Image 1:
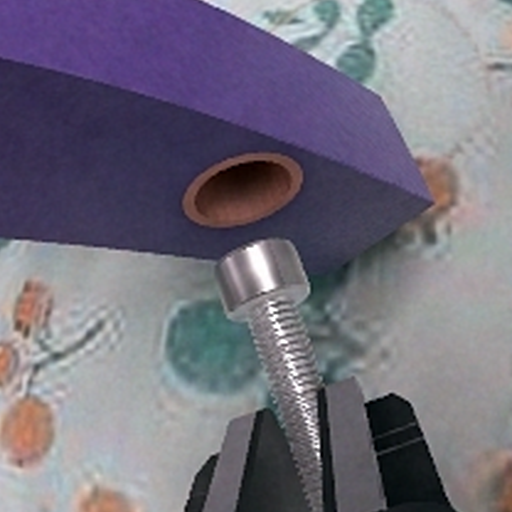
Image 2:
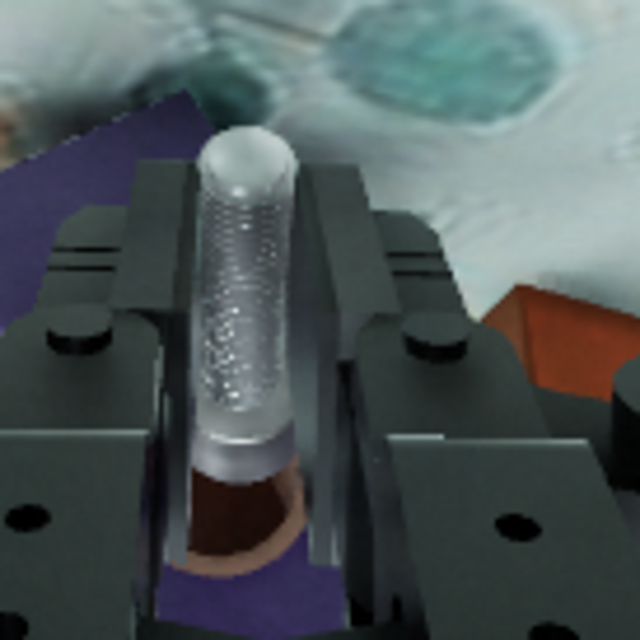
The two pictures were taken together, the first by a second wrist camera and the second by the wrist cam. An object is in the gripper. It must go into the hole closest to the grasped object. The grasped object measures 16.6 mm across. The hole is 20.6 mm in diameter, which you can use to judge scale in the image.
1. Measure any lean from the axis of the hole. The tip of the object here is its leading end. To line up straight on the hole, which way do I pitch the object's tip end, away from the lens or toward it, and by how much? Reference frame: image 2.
Away from the lens, 4.4°
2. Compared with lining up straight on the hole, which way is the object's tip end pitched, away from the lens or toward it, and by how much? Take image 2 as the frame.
Toward the lens, 4.4°
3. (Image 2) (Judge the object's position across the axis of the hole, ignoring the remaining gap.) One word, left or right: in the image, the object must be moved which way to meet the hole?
left
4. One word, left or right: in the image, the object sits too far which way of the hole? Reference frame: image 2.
right
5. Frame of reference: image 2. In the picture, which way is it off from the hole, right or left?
right
